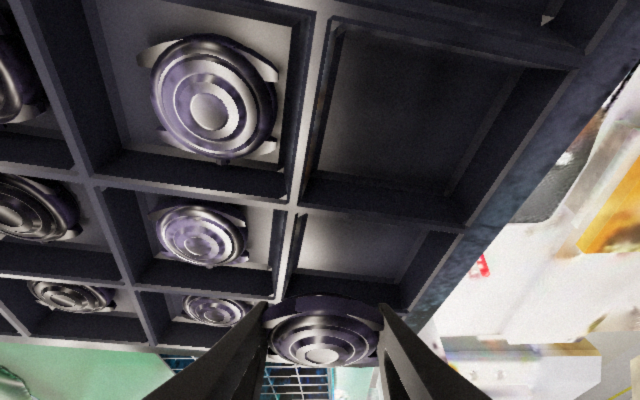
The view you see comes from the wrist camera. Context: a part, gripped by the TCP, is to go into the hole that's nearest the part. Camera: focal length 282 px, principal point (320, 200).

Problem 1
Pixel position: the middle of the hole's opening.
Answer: (362, 271)
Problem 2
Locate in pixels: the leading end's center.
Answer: (322, 320)
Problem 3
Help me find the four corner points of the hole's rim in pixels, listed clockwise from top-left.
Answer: (296, 212), (463, 234), (408, 313), (281, 300)
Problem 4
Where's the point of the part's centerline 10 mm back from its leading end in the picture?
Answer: (322, 348)
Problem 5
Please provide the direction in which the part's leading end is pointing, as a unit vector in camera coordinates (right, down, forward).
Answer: [0.02, -0.62, 0.78]
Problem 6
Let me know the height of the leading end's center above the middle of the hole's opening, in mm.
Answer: 26.2 mm
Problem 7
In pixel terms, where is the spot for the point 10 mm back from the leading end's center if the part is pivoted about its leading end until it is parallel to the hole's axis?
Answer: (323, 348)
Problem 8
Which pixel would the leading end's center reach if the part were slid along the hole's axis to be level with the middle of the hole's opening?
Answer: (322, 264)
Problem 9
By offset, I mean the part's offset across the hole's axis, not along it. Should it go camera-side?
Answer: No.
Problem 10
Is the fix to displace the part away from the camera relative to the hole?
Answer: Yes
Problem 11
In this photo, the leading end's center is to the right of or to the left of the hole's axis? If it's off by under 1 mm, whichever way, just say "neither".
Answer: left
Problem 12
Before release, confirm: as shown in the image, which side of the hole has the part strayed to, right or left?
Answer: Left
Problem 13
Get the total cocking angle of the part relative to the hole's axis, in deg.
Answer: 1 deg
